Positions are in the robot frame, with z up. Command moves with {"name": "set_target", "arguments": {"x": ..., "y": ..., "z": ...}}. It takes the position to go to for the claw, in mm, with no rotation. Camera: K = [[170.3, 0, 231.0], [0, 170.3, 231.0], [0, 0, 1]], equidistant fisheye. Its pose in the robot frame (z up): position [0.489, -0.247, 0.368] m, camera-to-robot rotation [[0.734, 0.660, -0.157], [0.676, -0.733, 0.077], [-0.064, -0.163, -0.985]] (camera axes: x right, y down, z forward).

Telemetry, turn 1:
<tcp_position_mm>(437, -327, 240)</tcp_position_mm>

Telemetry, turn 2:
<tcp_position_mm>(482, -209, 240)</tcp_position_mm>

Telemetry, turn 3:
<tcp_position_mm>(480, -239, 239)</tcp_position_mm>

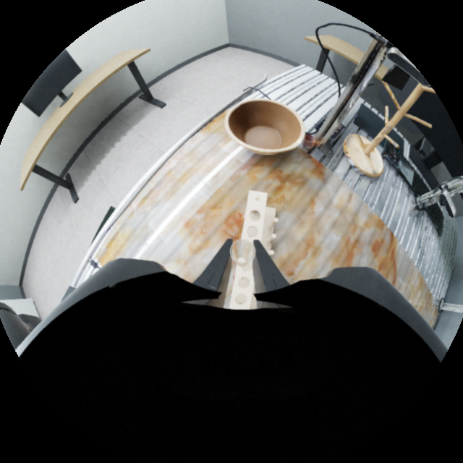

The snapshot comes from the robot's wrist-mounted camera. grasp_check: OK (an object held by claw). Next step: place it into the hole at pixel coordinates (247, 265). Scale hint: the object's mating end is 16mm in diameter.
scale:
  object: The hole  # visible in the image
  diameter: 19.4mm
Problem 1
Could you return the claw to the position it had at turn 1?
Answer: {"name": "set_target", "arguments": {"x": 437, "y": -327, "z": 240}}
